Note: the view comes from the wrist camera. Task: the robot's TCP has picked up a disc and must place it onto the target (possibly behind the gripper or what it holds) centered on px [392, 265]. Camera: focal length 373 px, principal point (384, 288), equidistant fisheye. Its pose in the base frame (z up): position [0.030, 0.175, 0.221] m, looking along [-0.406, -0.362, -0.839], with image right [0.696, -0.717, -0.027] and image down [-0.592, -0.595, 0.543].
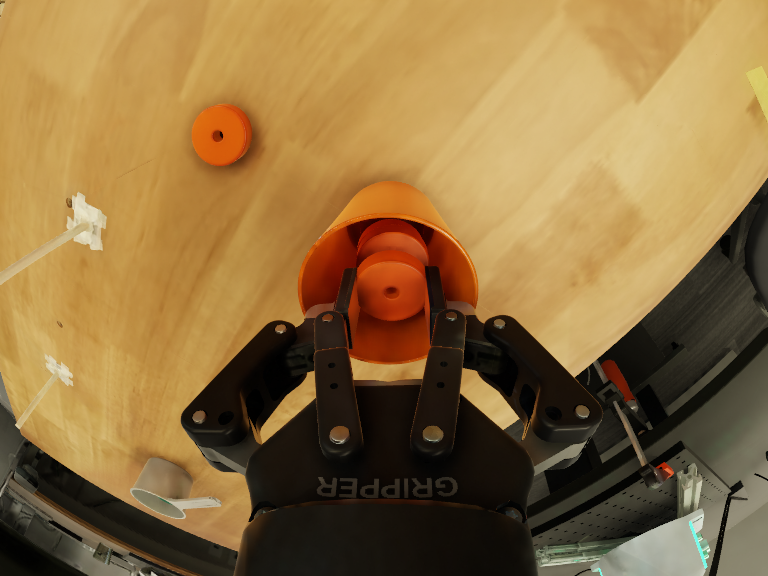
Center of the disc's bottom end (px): (391, 280)
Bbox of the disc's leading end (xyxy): [355, 249, 428, 308]
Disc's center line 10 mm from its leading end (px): (391, 293)
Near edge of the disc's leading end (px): (392, 249)
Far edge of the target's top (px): (392, 296)
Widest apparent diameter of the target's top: 74 px
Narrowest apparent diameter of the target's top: 64 px
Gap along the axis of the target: 3.3 mm
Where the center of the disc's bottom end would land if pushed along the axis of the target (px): (391, 277)

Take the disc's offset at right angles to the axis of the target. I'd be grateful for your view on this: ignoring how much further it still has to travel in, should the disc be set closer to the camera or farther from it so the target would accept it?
closer

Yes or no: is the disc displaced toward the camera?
No

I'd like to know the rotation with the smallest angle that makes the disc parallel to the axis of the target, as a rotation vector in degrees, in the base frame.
[-4, 4, 0]

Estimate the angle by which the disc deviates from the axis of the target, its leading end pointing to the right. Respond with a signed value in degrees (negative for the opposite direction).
-1

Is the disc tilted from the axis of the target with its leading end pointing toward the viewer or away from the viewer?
Toward

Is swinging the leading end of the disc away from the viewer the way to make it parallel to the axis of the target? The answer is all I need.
Yes

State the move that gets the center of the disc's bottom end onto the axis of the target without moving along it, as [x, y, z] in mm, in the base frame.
[5.0, 4.5, 0.0]

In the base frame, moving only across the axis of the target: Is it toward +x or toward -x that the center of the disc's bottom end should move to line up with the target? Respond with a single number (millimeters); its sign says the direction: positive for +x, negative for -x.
5.0

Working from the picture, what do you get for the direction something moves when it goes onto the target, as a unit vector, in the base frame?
[0.00, 0.00, -1.00]
